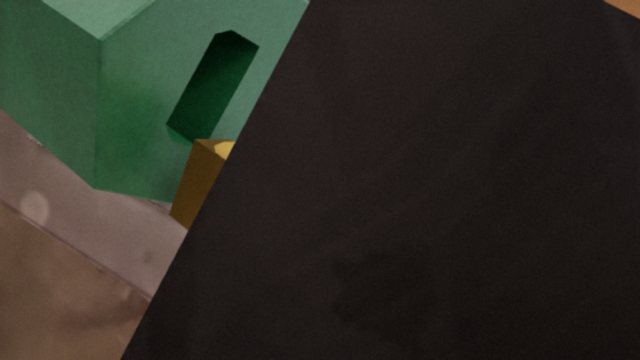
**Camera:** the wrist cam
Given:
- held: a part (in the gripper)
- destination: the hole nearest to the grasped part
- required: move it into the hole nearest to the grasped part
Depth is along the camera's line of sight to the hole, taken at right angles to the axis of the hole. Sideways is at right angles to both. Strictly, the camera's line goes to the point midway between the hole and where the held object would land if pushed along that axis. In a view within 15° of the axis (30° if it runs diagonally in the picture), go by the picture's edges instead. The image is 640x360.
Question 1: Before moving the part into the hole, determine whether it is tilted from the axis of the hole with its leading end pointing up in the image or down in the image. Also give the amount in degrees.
0.0°
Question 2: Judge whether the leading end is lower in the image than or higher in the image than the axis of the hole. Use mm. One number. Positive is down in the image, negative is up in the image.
20.6
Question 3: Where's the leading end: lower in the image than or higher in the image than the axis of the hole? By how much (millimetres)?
20.6 mm lower
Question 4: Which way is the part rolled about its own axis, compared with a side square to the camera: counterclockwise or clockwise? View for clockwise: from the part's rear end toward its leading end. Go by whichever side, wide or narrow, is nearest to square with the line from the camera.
Counterclockwise
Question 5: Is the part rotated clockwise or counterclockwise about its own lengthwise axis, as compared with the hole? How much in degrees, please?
14.0° counterclockwise
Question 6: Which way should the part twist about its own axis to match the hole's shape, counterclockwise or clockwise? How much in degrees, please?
14.0° clockwise
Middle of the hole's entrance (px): (211, 90)
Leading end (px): (199, 176)
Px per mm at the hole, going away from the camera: 2.5
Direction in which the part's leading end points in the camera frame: [-0.72, -0.48, 0.51]
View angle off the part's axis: 51.3°
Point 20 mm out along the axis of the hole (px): (262, 123)
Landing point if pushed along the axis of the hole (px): (171, 155)
